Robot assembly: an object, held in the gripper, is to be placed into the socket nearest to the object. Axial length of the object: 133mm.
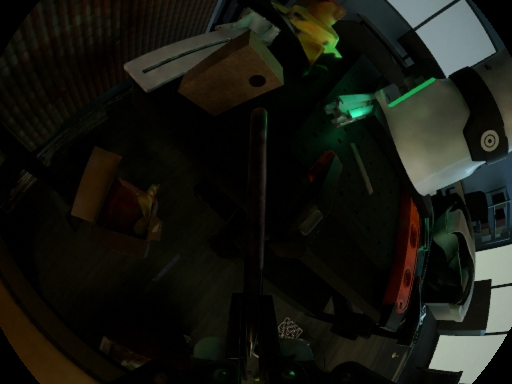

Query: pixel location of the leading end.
(259, 110)
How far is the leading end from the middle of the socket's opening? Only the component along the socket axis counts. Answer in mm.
22.0 mm
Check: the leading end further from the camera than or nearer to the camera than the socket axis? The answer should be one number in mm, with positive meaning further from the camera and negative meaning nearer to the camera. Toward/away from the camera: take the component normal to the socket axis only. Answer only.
3.1
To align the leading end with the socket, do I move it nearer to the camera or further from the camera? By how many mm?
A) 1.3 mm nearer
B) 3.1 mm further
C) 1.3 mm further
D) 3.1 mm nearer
D
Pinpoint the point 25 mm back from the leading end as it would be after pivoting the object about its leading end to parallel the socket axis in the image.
(257, 149)
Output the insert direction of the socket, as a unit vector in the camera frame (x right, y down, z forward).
[0.04, -0.95, 0.30]
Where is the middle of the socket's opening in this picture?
(257, 81)
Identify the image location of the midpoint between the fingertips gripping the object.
(251, 306)
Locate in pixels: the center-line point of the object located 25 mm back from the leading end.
(258, 151)
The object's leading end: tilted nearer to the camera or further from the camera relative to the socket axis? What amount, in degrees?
6.0° nearer
